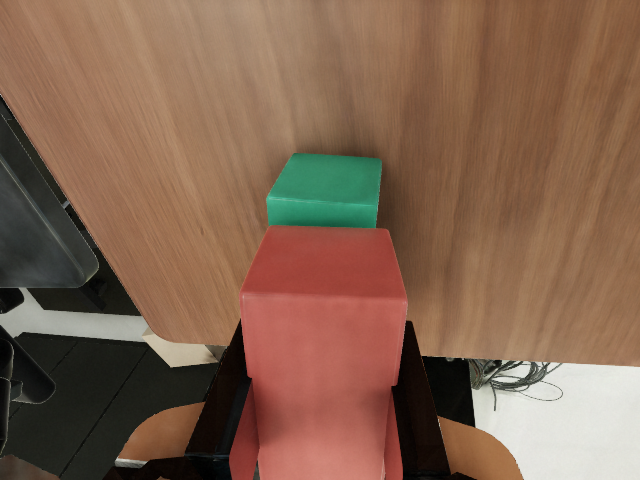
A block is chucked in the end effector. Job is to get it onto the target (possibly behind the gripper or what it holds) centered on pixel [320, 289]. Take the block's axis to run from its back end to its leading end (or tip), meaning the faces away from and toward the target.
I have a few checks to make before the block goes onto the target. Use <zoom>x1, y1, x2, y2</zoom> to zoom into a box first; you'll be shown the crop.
<zoom>130, 120, 490, 480</zoom>
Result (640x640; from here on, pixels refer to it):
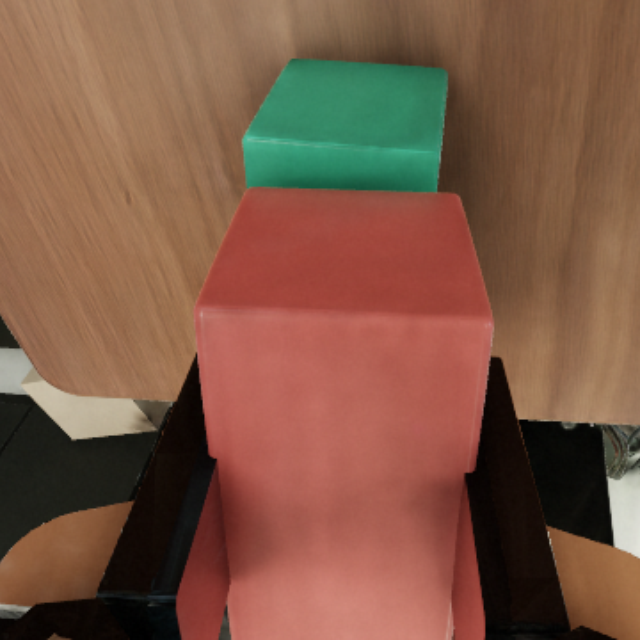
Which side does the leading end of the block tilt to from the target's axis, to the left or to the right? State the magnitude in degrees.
left, 5°
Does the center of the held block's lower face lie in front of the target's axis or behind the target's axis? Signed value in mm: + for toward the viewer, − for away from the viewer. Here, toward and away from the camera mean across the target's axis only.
-2.9
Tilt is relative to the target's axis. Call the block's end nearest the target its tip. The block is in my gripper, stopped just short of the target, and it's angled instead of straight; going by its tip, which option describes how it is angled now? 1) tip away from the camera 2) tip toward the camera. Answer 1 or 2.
1
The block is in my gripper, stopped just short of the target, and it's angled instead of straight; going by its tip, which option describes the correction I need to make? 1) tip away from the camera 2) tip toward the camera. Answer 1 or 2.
2
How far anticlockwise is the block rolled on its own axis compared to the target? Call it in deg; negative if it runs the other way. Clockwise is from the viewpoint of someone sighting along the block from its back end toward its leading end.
+1
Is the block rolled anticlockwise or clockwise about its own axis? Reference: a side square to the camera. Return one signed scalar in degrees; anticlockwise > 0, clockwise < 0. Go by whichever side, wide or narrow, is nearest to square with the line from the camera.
+3
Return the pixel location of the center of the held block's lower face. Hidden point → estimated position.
(349, 363)
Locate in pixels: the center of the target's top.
(338, 300)
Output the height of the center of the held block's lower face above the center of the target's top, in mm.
9.7 mm
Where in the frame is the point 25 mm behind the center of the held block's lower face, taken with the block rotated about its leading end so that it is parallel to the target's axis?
(314, 517)
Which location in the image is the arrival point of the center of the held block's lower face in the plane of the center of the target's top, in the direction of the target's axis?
(359, 318)
